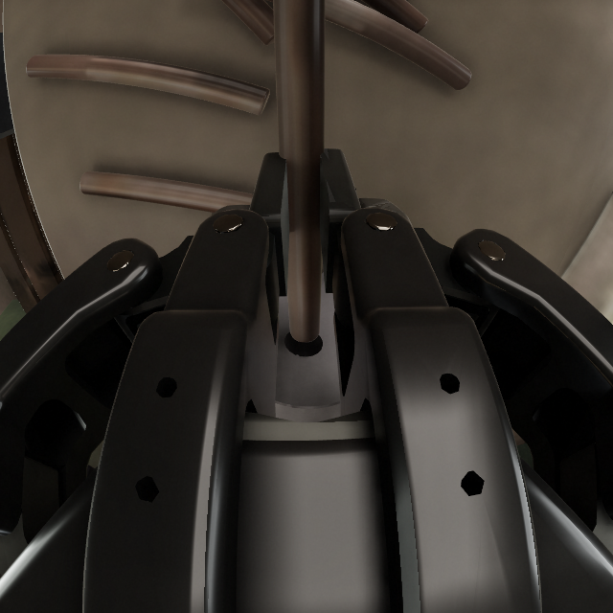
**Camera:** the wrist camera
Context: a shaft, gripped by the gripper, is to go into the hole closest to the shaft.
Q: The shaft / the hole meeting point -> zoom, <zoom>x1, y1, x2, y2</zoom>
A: <zoom>220, 230, 380, 390</zoom>
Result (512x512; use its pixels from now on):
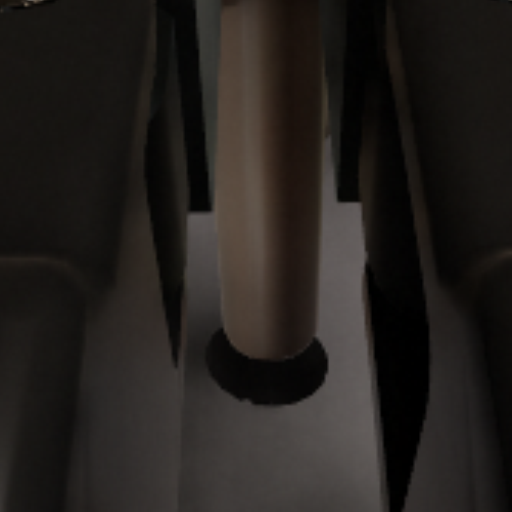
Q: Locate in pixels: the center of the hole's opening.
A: (267,358)
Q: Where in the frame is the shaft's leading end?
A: (270,327)
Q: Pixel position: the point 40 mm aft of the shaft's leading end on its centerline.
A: (265,61)
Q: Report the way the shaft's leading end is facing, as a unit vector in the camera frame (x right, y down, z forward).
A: [0.01, 0.72, 0.69]
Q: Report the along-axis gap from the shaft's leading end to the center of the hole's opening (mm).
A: 4.2 mm
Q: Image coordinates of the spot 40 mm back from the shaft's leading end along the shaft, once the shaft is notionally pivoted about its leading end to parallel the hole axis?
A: (313,54)
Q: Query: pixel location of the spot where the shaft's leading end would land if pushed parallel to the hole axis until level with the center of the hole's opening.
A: (267,349)
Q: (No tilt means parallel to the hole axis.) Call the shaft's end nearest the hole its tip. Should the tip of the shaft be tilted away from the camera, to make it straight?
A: No
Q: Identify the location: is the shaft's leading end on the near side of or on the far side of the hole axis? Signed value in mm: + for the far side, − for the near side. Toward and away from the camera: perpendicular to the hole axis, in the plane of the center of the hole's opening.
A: 1.6
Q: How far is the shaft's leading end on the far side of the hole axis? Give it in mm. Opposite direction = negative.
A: 1.6
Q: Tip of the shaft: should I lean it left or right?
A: Left.
